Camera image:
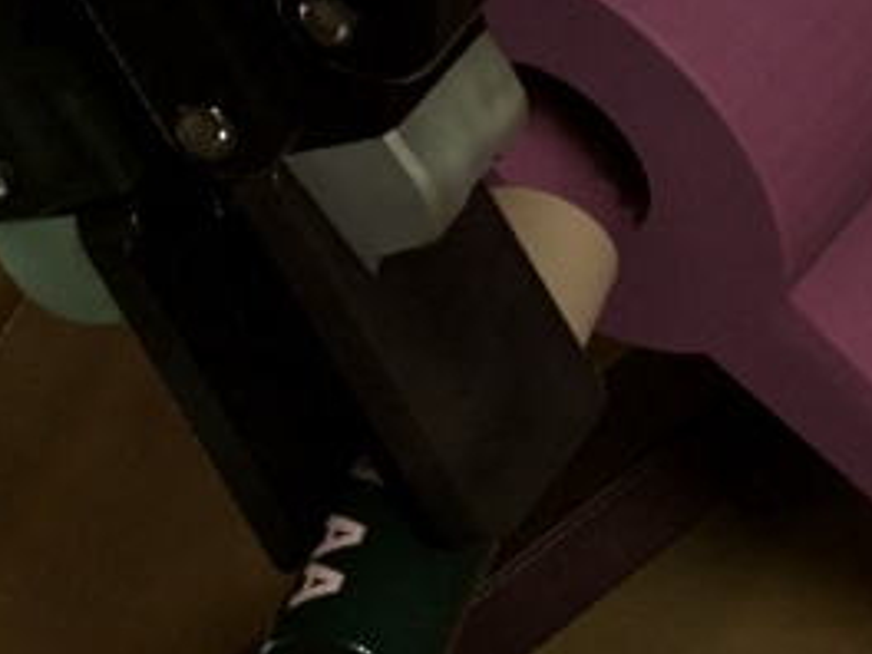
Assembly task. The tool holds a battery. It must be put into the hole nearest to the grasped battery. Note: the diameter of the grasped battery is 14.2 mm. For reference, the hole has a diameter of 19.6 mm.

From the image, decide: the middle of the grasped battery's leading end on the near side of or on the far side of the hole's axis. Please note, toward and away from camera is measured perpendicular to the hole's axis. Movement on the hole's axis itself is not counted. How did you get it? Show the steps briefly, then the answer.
Leading end at (547, 224), hole at (555, 148)
Gap along the axis ≈ 5.6 mm
Pushed straight in, it lands at (585, 181)
Its miss has a component of 5.2 px to the far side
Scale that way ≈ 6.0 px/mm
Offset = 5.2 / 6.0 = 0.9 mm
Final answer: Far side
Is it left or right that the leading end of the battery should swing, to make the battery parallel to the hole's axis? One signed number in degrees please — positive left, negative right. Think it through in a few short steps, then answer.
Leading end at (547, 224)
30 mm back along its center line: (423, 499)
If it were straight, that would be at (339, 459)
The difference has a component of 90.0 px right
At about 12.12 px/mm, that's 90.0 / 12.12 = 7.4 mm
Its rear end leans asin(7.4 / 30) = 14° that way, so its leading end points left
Final answer: -14
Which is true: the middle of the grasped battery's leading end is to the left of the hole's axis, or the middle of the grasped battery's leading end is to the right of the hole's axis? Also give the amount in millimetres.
3.7 mm right
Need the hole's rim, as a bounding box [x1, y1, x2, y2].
[462, 60, 650, 236]
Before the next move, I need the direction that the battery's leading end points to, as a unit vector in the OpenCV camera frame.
[0.38, -0.77, 0.52]
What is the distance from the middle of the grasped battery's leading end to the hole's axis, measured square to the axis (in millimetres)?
3.8
